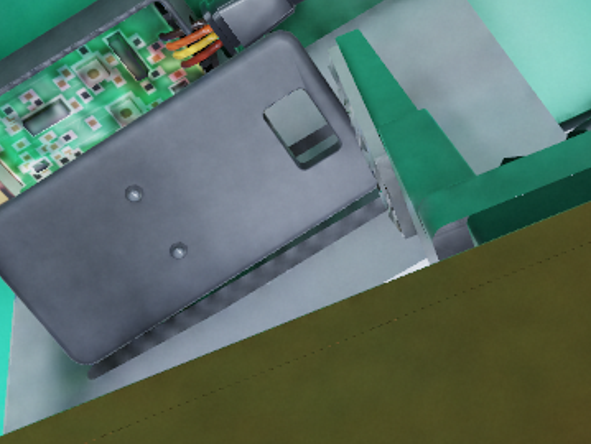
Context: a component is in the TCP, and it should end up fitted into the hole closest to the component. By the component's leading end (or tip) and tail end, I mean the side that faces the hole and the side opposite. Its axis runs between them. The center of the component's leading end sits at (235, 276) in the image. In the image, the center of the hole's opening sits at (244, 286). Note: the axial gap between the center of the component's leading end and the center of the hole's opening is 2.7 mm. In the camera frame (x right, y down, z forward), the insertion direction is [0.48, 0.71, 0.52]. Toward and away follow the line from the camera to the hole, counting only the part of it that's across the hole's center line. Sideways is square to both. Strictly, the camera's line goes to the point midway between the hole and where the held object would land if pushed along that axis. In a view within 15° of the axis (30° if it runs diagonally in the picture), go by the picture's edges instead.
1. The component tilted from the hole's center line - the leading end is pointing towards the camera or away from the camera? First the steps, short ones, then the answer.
If it were straight, the component would be seen about 52° from end-on
It's seen about 65° from end-on
Its tail end leans 65 - 52 = 13° away from the camera, so its leading end points towards the camera
Answer: towards
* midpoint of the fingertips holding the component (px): (151, 156)
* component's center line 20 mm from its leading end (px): (172, 194)
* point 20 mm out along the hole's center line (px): (184, 218)
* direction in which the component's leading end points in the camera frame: [0.53, 0.79, 0.30]
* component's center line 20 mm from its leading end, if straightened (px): (174, 207)
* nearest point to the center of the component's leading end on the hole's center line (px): (236, 277)
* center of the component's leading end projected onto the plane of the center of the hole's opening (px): (242, 285)
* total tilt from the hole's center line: 14 degrees
